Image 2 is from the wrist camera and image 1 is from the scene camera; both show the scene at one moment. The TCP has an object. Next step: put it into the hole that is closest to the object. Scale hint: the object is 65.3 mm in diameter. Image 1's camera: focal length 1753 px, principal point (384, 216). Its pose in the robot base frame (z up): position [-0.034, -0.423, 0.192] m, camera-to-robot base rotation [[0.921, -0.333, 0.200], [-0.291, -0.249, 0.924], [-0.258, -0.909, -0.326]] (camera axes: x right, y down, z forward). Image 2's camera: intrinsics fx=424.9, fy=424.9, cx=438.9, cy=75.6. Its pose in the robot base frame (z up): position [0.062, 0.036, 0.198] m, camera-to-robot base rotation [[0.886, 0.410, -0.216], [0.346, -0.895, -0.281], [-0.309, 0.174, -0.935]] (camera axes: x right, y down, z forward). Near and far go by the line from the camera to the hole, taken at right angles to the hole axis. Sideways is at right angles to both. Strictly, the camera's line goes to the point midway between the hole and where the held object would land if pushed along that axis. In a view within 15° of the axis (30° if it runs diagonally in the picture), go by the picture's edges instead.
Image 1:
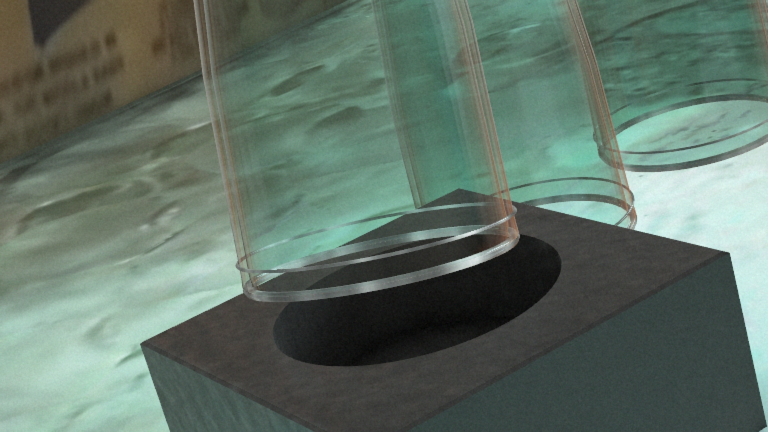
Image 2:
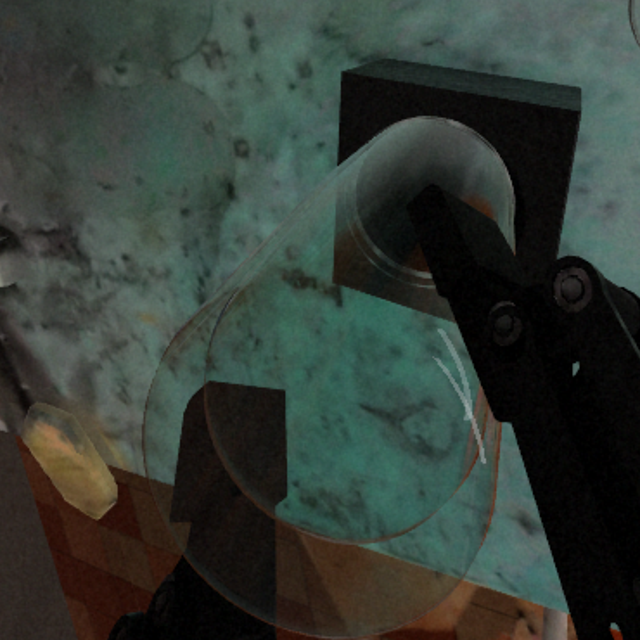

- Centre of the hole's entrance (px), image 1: (415, 294)
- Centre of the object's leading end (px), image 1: (381, 265)
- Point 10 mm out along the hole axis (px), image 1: (404, 255)
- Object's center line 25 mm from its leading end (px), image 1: (360, 159)
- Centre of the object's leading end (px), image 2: (430, 197)
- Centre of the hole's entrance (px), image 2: (441, 205)
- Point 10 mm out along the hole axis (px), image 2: (433, 216)
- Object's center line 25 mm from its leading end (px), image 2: (418, 222)
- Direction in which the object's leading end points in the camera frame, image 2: [0.13, -0.05, 0.99]
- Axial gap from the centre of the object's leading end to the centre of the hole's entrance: 7 mm
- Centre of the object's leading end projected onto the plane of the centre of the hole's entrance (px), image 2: (436, 189)
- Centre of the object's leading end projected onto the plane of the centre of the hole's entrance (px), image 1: (390, 295)
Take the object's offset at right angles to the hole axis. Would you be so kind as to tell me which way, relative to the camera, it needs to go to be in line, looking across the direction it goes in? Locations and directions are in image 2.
Away from the camera
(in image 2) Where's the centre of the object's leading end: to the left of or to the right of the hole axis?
Left
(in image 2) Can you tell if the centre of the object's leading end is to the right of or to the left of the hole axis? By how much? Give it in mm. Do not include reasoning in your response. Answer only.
6 mm left
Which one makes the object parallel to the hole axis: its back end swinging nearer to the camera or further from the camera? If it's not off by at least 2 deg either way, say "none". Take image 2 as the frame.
Further
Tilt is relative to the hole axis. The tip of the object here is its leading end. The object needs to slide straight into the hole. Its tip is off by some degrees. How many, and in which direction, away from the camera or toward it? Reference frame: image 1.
12 degrees, toward the camera.
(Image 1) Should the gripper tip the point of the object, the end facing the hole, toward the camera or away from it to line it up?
Away from it
